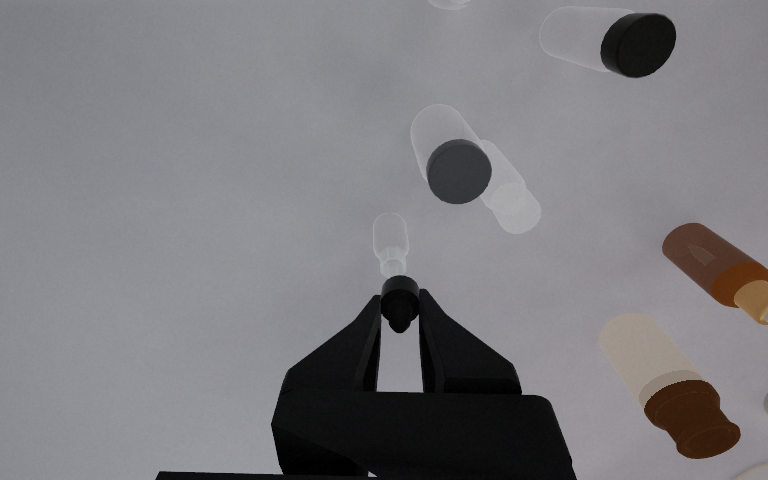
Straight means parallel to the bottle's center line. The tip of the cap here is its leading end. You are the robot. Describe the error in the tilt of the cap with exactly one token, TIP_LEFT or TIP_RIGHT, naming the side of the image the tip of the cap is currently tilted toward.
TIP_RIGHT
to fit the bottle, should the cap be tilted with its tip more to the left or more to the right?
left
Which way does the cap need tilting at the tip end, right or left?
Left
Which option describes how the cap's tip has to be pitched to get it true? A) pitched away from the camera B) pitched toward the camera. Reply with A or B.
B
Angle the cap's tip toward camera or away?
toward
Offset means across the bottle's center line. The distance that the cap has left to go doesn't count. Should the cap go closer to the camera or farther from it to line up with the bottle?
Closer
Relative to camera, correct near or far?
Near
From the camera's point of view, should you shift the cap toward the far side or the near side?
The near side
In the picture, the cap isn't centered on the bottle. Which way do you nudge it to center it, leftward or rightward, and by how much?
Leftward, 2.3 mm
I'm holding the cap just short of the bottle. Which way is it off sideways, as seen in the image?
Right.
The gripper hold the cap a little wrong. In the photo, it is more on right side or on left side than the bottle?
Right side
